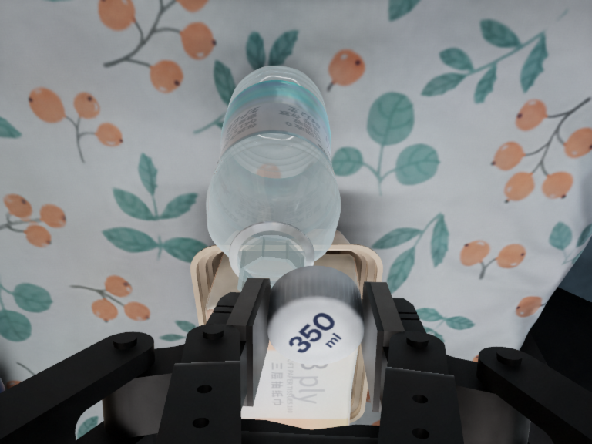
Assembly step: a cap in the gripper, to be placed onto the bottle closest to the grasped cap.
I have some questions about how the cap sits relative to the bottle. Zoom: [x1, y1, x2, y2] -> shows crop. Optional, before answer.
[180, 120, 400, 340]
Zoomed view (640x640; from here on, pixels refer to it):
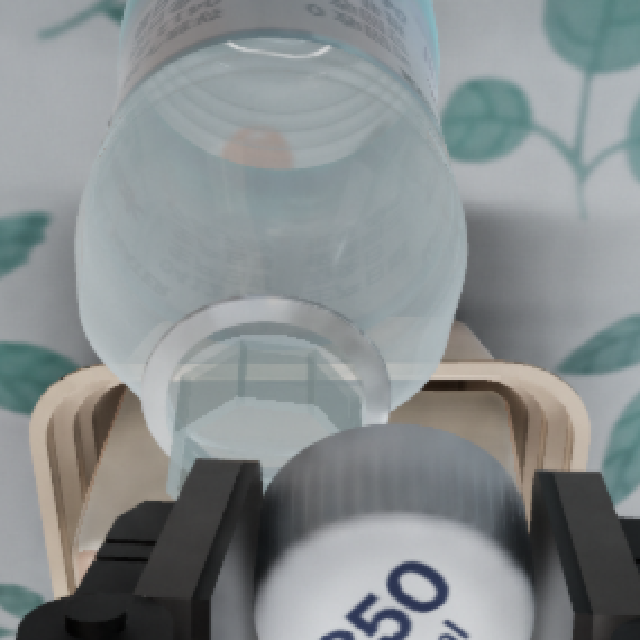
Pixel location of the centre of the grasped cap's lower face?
(391, 525)
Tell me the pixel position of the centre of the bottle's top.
(263, 473)
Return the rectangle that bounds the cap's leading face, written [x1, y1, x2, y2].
[258, 422, 524, 619]
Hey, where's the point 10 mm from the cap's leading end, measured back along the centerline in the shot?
(394, 591)
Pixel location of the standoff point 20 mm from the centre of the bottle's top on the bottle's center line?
(259, 595)
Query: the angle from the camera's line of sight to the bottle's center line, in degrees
41.4
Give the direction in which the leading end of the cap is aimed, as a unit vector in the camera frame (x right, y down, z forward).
[0.00, -0.56, 0.83]
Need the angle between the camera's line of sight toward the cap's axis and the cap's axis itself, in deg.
43.2
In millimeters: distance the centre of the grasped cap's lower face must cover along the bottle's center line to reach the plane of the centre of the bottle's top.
15 mm
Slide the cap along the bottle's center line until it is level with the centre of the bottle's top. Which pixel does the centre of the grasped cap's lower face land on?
(385, 438)
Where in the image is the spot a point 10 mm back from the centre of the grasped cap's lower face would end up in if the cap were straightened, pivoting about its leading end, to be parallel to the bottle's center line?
(395, 591)
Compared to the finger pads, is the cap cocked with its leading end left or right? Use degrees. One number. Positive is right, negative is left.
-3.1
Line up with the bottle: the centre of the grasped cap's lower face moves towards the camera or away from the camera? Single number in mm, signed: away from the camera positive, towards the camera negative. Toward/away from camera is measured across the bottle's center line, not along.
5
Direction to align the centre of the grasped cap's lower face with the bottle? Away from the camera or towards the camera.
away
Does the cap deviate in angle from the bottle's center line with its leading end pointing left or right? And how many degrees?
1.2° right
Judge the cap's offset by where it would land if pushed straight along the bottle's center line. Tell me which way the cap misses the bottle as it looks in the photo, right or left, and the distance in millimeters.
Right, 15 millimeters
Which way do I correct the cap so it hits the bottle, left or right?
left
